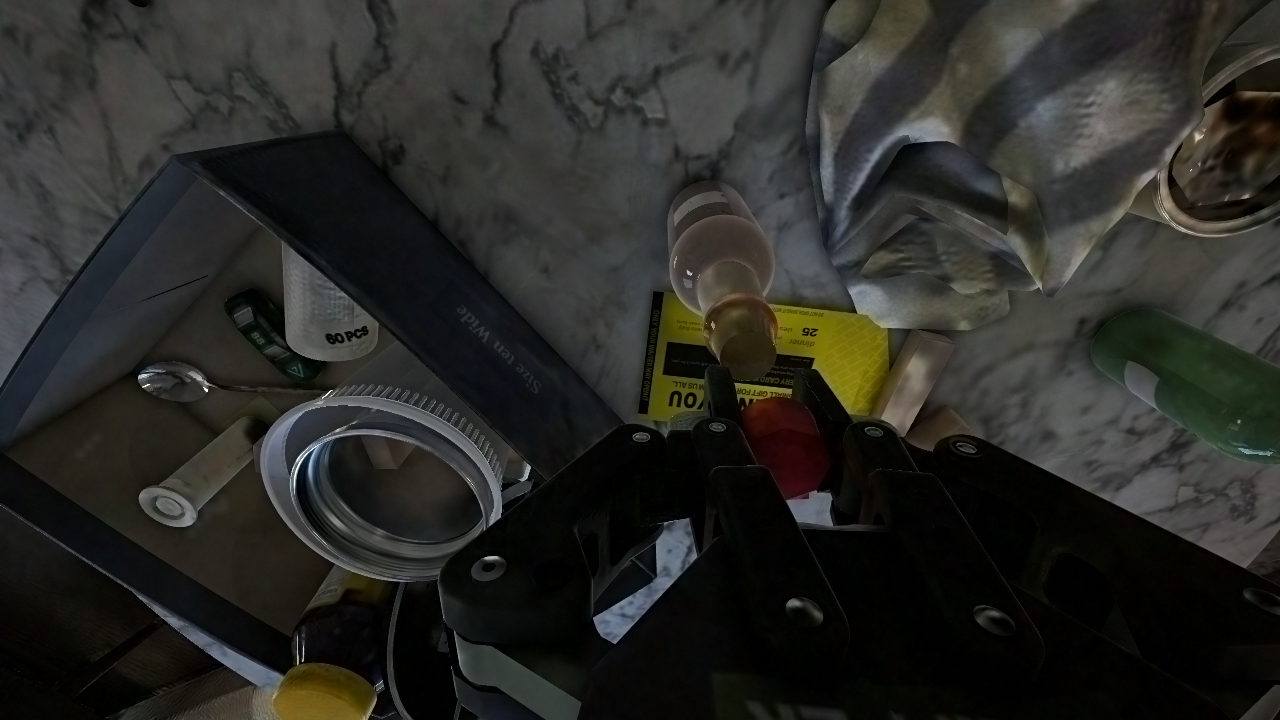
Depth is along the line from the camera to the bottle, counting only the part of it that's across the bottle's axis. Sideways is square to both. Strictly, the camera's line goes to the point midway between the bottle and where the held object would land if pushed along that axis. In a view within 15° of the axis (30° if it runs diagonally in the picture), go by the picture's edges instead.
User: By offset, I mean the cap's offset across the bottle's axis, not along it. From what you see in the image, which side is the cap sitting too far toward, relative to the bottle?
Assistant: The right
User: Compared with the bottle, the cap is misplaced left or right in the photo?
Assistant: Right
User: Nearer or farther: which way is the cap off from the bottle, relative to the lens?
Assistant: Farther
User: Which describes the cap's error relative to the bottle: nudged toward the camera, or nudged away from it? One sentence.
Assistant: It's nudged away from the camera.
